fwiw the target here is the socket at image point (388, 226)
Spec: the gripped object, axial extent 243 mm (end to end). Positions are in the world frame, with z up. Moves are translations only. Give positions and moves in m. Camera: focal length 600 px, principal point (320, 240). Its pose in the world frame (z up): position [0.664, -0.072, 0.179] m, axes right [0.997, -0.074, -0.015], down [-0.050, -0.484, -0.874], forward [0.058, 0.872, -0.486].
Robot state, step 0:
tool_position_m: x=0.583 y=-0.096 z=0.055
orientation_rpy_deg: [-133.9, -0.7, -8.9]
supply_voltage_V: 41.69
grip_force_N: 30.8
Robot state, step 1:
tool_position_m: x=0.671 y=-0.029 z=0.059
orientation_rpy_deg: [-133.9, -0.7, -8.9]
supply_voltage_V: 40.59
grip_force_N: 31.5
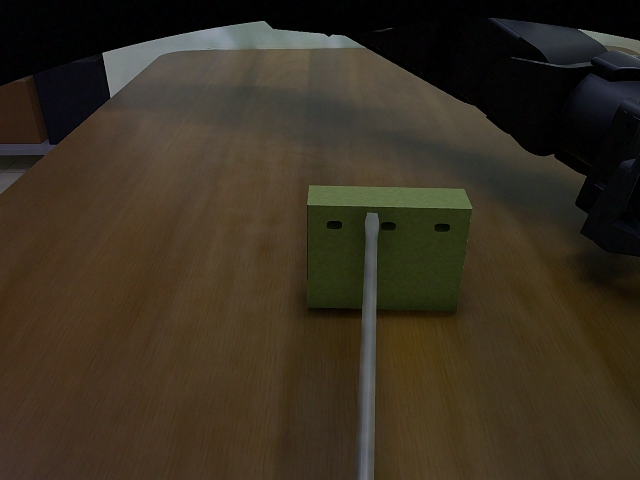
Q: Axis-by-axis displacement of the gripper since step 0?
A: x=0.088 y=0.067 z=0.004
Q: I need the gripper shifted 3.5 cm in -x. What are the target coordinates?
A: x=0.636 y=-0.029 z=0.059
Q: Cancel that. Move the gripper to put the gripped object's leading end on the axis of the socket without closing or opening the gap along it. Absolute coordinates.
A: x=0.679 y=-0.030 z=0.050
